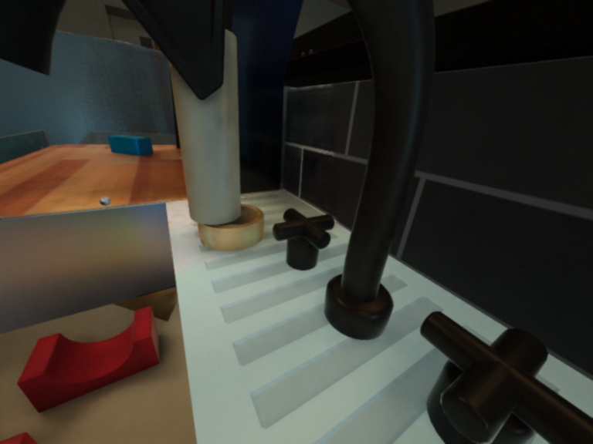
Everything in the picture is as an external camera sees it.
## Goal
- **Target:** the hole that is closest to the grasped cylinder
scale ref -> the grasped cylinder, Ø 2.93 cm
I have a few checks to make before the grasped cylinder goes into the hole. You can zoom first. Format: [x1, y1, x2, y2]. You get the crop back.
[120, 30, 330, 240]
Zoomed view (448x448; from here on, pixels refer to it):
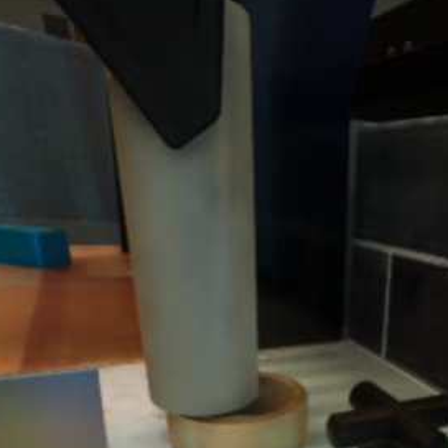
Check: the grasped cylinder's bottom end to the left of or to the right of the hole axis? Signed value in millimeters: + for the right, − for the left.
-9.1
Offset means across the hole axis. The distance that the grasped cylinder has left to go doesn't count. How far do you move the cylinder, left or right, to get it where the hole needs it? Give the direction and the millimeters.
9.1 mm right
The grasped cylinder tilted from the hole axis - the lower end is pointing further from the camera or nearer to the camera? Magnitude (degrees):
1° further
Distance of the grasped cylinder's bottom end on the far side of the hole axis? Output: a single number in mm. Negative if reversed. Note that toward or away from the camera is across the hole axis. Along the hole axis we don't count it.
-1.8
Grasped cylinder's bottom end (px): [206, 393]
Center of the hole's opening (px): [239, 393]
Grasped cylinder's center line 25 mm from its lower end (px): [199, 307]
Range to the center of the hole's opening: 14.6 cm
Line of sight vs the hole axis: 67°
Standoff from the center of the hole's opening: 1.4 mm
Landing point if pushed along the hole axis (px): [206, 398]
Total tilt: 2°
